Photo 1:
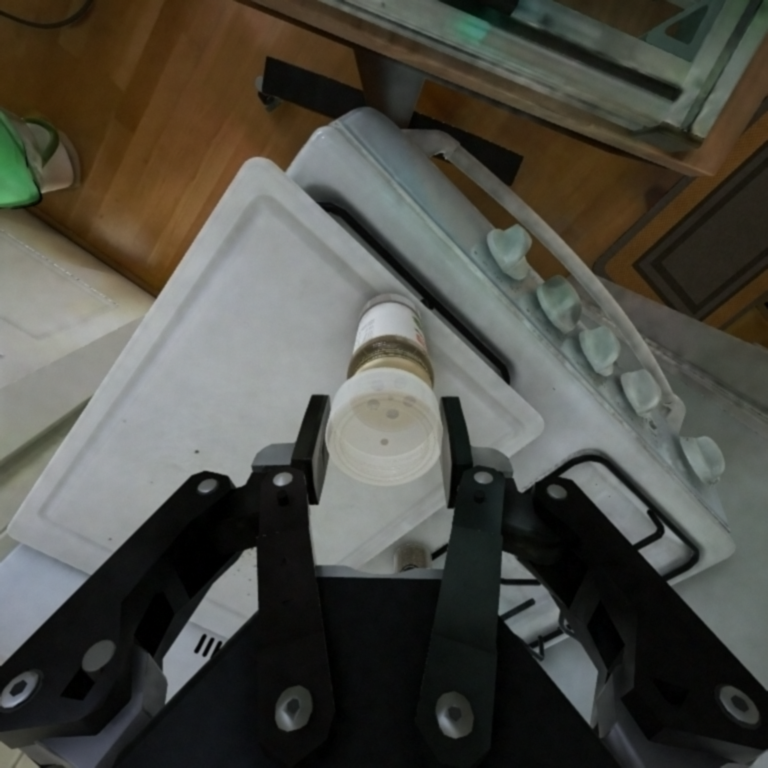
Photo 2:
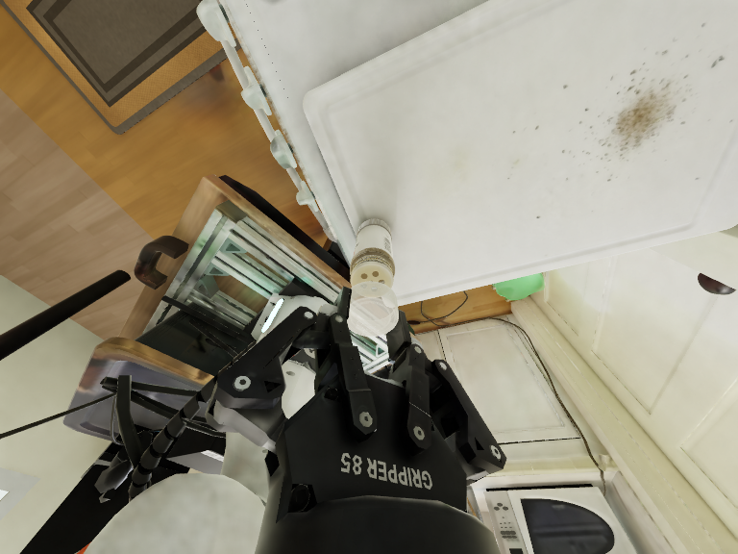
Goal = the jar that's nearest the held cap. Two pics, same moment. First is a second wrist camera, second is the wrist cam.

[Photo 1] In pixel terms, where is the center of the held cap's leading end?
(385, 415)
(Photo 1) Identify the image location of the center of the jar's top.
(390, 398)
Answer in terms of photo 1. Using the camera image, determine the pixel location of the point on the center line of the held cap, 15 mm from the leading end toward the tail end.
(384, 437)
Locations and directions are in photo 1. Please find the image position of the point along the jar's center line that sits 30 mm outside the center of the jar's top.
(390, 435)
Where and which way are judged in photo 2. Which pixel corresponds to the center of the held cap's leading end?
(370, 302)
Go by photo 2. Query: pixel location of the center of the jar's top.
(371, 281)
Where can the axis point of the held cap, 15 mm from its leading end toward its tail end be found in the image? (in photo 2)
(370, 315)
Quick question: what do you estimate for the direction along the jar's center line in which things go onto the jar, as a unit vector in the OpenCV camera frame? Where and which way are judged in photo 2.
[0.04, -0.57, 0.82]
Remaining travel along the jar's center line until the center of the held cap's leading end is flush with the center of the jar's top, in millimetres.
22.6 mm
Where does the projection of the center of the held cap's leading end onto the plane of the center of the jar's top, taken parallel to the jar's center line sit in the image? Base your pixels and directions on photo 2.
(371, 286)
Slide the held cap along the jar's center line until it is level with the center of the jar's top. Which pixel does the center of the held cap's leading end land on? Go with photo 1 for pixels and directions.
(385, 389)
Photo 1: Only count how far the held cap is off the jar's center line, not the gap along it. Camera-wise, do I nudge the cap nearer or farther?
farther
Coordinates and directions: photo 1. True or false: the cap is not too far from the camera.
True
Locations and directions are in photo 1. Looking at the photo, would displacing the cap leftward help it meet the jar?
No
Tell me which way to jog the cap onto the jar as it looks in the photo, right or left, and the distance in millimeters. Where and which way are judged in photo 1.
Right, 2.2 millimeters
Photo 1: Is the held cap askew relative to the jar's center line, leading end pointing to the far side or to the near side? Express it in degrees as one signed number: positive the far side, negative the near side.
-1
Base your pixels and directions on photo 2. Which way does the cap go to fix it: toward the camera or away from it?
Toward the camera, 5.1 mm.
